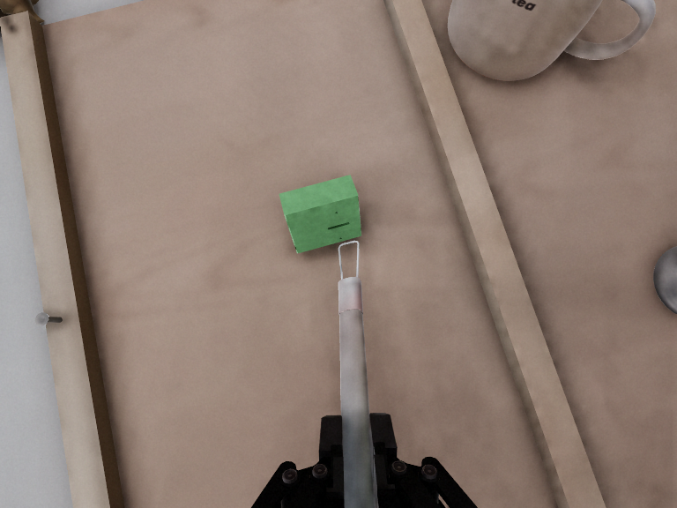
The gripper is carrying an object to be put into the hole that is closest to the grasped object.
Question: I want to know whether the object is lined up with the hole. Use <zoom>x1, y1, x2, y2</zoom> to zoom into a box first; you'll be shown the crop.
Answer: <zoom>310, 180, 430, 300</zoom>
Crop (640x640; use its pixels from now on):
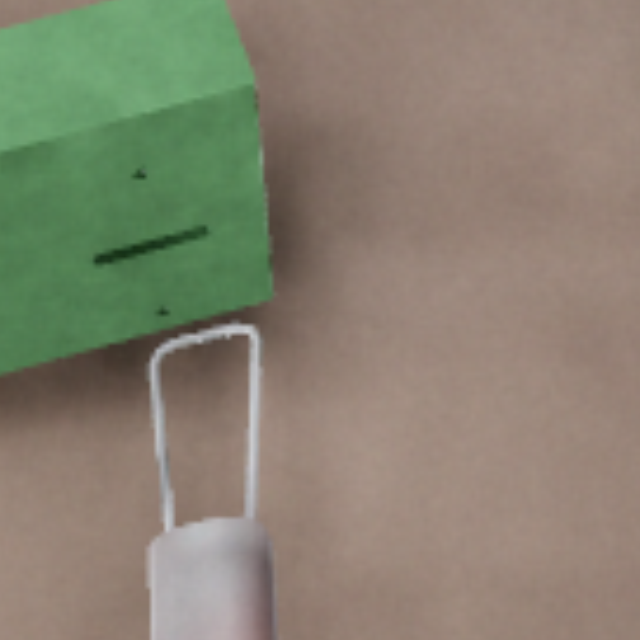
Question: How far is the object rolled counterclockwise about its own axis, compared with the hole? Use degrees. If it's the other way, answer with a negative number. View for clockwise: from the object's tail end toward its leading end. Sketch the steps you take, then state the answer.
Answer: Across its leading end, its midline runs from (155, 344) to (253, 319)
Matched to the hole, that would run from (152, 336) to (256, 327)
So it's rolled about 14° counterclockwise
Answer: 14
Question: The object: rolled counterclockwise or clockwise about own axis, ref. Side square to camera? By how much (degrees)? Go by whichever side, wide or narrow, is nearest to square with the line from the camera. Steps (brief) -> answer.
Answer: Across its leading end, its midline runs from (155, 344) to (253, 319)
Square to the camera, that would run from (152, 334) to (256, 330)
So it's rolled about 18° counterclockwise
Answer: Counterclockwise, 18°
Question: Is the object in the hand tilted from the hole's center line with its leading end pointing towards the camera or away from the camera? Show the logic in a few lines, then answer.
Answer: If it were straight, the object would be seen about 56° from end-on
It's seen about 48° from end-on
Its tail end leans 56 - 48 = 8° towards the camera, so its leading end points away from the camera
Answer: Away
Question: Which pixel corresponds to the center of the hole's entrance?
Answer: (152, 245)
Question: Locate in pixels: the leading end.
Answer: (204, 332)
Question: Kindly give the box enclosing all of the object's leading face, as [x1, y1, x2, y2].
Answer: [153, 316, 255, 347]
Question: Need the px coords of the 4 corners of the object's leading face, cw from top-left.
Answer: (153, 342), (252, 316), (255, 322), (156, 347)
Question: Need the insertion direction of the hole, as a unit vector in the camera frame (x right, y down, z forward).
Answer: [-0.26, -0.80, 0.54]
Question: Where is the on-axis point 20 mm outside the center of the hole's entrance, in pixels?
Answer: (200, 389)
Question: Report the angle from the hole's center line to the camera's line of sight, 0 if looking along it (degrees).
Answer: 54°
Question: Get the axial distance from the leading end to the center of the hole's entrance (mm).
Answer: 14.4 mm
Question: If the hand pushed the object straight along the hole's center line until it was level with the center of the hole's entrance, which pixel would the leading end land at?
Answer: (169, 230)
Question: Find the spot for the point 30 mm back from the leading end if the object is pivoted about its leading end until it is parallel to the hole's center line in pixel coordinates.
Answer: (285, 568)
